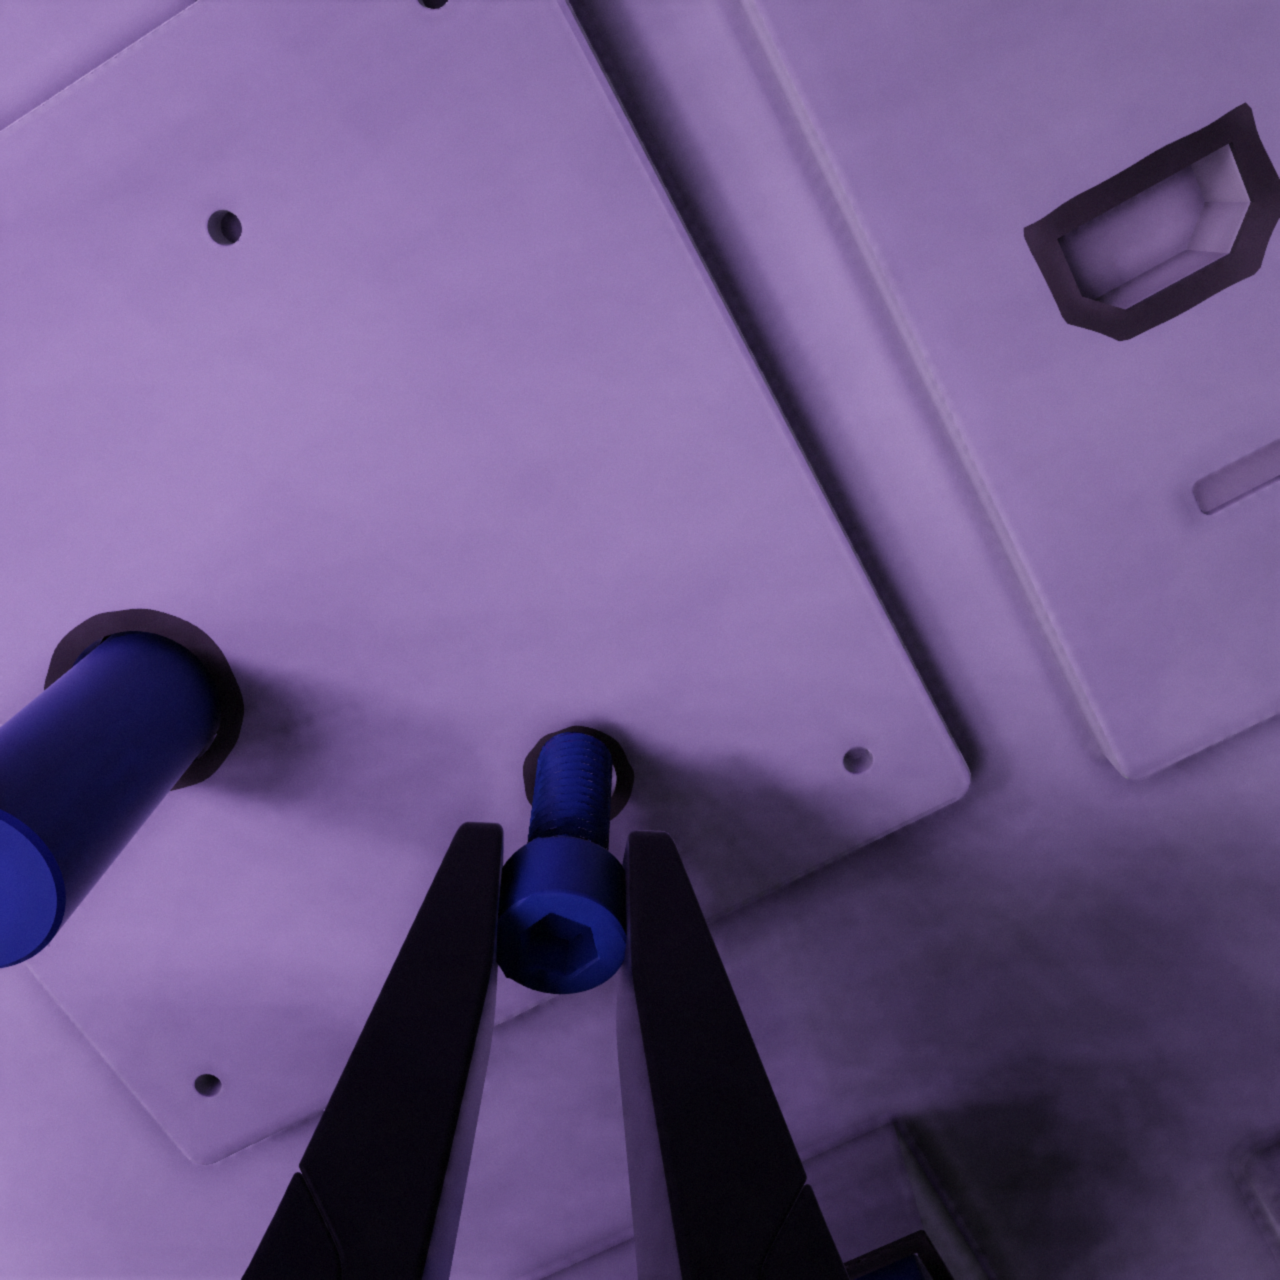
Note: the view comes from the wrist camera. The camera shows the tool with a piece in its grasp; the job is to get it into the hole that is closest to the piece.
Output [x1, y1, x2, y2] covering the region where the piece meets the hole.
[340, 520, 760, 940]
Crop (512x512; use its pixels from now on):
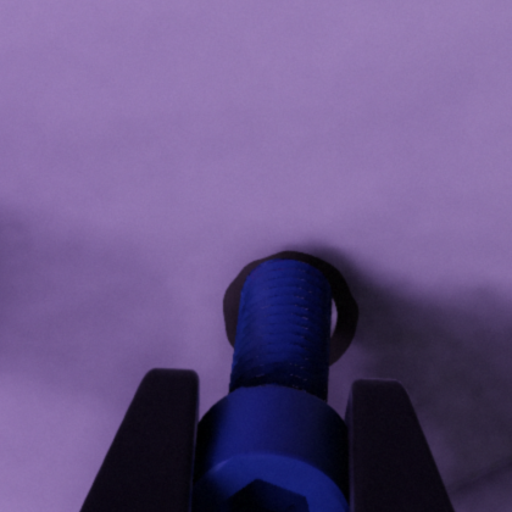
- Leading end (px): [287, 291]
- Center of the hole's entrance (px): [290, 315]
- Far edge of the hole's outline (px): [285, 358]
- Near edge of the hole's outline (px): [294, 272]
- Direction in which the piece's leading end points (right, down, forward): [0.01, -0.50, 0.87]
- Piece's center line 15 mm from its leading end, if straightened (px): [279, 368]
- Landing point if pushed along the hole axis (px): [289, 271]

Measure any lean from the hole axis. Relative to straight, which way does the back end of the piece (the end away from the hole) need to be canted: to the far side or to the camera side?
Camera side

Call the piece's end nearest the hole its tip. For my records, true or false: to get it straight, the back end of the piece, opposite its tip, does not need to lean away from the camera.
True

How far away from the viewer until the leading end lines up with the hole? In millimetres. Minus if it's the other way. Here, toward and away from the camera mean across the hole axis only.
4.5
